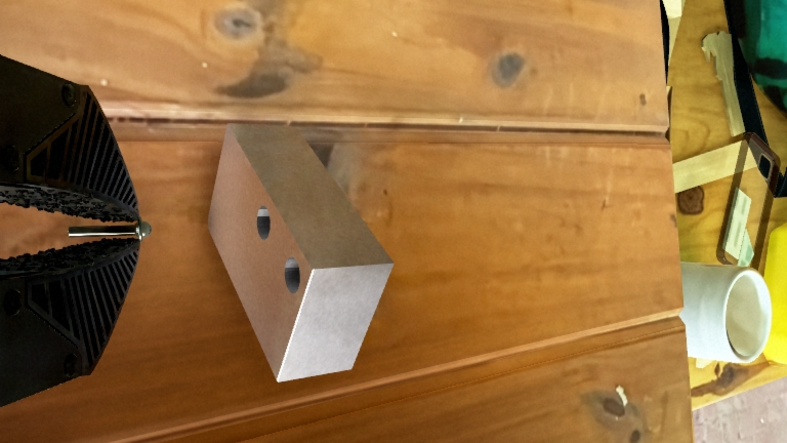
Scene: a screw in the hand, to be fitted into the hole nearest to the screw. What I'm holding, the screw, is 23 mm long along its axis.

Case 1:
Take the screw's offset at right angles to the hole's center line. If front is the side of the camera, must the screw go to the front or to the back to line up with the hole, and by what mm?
To the front, 7.4 mm.

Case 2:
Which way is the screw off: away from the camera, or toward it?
away

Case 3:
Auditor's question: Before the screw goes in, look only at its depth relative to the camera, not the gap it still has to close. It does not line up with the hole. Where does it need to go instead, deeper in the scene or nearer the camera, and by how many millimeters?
Nearer the camera, 7.4 mm

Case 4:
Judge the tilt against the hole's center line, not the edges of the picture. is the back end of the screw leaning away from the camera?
yes

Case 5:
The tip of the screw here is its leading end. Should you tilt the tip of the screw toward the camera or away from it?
away

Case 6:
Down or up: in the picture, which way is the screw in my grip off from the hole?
down

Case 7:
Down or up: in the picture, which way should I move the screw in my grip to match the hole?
up

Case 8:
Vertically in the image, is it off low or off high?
Low
